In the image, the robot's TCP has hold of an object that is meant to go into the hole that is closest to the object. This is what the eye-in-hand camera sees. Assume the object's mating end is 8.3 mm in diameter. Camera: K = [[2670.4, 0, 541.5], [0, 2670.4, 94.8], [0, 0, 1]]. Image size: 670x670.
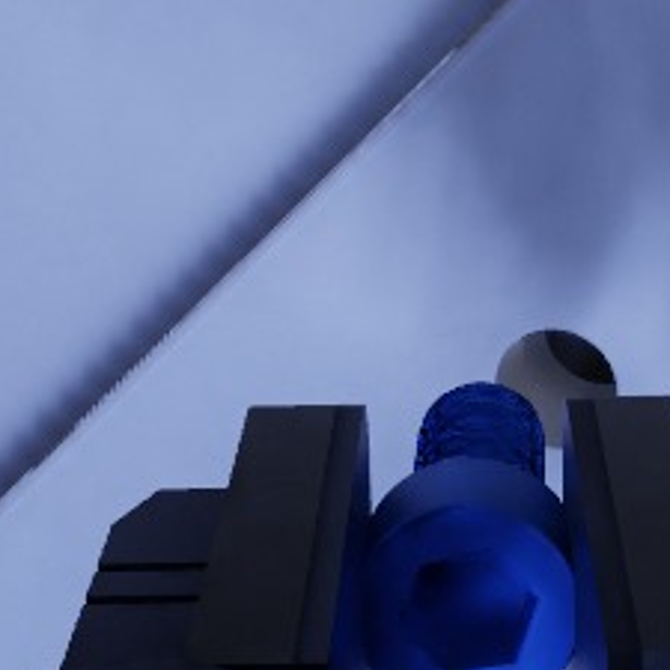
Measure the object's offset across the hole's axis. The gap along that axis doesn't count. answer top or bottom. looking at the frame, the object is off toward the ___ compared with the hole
top
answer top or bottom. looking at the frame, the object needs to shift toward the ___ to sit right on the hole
bottom
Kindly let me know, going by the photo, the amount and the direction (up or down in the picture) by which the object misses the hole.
Up, 2.9 mm
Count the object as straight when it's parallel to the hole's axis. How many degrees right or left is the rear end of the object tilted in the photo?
14° right.
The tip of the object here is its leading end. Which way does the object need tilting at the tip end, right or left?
Right
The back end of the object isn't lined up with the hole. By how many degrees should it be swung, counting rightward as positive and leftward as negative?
-14°
